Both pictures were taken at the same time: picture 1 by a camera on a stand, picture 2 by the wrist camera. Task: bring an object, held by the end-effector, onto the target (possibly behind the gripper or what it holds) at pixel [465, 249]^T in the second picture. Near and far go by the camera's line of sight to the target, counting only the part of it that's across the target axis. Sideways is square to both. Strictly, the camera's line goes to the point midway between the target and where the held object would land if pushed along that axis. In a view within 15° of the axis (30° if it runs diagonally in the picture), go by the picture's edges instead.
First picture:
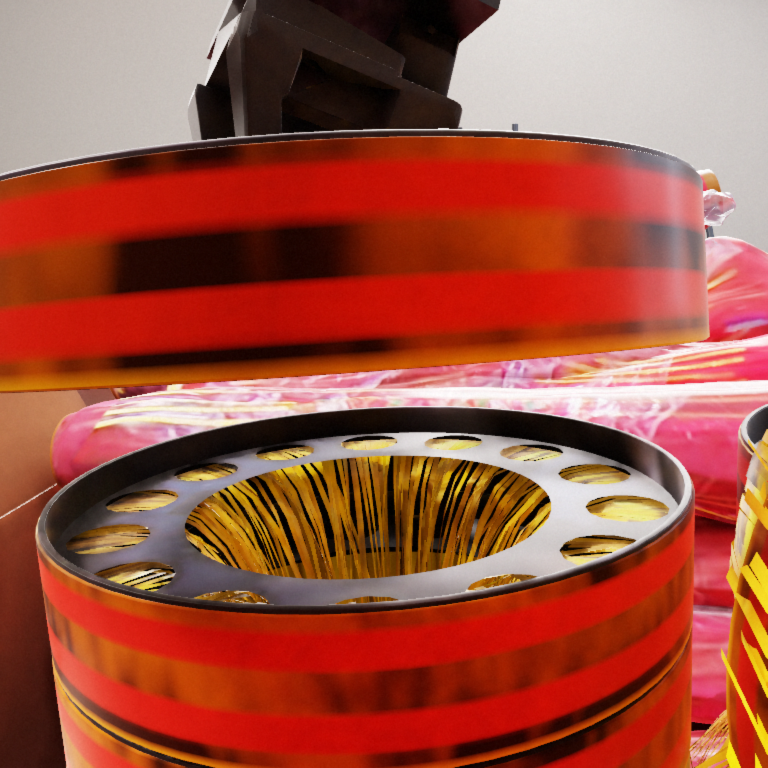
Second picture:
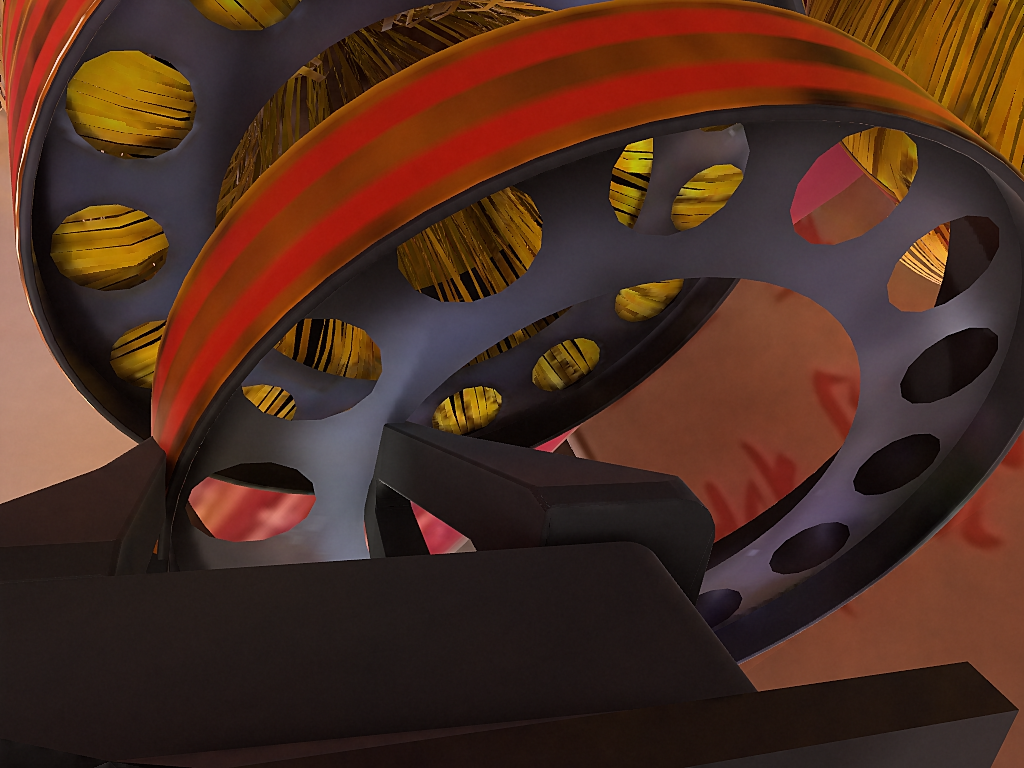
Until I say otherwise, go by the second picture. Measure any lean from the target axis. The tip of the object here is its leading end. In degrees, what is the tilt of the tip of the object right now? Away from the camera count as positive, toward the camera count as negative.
+5.6°

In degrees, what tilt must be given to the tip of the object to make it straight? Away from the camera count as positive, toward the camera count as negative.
-5.6°

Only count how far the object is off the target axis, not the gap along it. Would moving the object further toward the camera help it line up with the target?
Yes

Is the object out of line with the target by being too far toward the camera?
No

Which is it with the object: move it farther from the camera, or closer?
Move it closer to the camera, 21.2 mm.

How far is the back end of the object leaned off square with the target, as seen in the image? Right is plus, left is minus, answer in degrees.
-4.3°

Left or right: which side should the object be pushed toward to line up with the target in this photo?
left

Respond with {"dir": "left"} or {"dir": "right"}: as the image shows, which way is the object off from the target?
{"dir": "right"}
